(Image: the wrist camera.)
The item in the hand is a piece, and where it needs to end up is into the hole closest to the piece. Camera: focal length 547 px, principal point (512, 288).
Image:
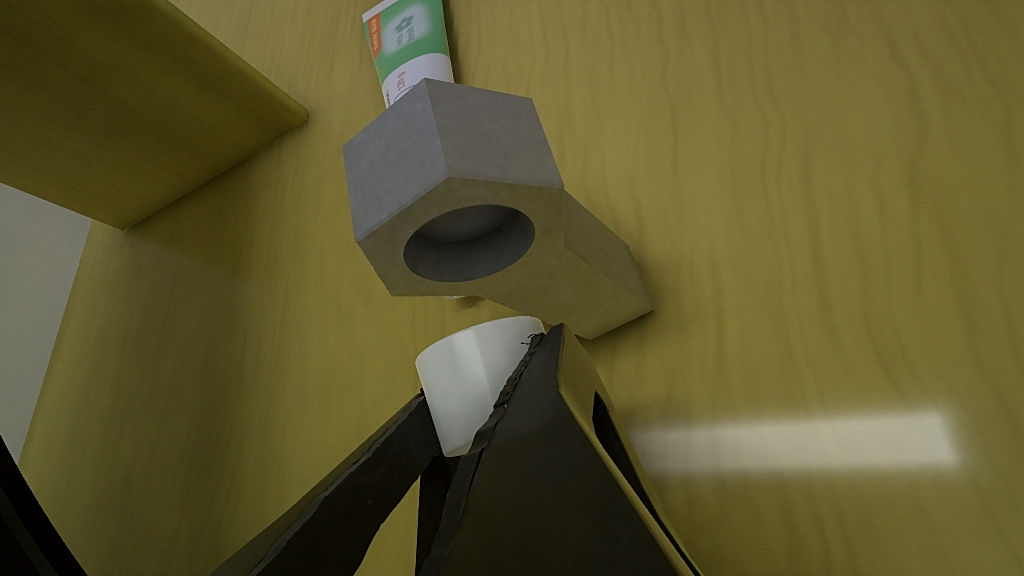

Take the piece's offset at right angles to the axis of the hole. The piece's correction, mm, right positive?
2.8 mm
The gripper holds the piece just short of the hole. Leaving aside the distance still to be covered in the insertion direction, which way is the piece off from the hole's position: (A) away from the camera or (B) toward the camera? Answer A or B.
A
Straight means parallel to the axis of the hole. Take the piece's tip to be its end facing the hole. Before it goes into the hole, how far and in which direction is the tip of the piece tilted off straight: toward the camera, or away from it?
8° toward the camera
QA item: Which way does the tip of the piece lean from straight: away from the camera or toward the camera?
The tip leans 8° toward the camera.
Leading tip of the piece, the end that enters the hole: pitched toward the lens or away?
Toward the lens
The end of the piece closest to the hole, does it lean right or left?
It leans left.
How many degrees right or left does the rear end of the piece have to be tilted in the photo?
4° left.
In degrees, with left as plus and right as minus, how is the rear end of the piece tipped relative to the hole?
-4°
